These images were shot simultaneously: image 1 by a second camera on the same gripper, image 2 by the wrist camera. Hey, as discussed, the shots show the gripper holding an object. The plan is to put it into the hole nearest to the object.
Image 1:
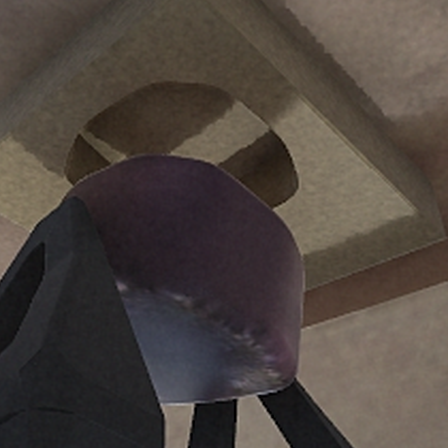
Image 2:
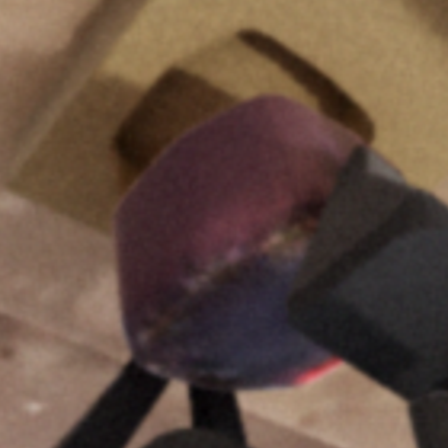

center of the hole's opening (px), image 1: [178, 178]
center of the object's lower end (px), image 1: [175, 237]
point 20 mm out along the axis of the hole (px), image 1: [174, 231]
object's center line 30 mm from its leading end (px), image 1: [152, 335]
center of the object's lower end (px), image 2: [261, 203]
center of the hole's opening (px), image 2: [247, 153]
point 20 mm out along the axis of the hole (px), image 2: [261, 197]
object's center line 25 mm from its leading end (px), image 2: [287, 281]
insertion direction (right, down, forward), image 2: [-0.22, -0.65, 0.73]
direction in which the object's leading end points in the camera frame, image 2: [-0.26, -0.73, 0.63]
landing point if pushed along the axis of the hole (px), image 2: [245, 152]
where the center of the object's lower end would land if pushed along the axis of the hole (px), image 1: [179, 177]

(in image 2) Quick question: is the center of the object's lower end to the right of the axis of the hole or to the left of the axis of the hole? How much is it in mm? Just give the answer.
left, 0.4 mm

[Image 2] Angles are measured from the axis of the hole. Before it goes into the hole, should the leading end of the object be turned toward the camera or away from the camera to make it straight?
away

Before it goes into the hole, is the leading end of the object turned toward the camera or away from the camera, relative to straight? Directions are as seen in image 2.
toward
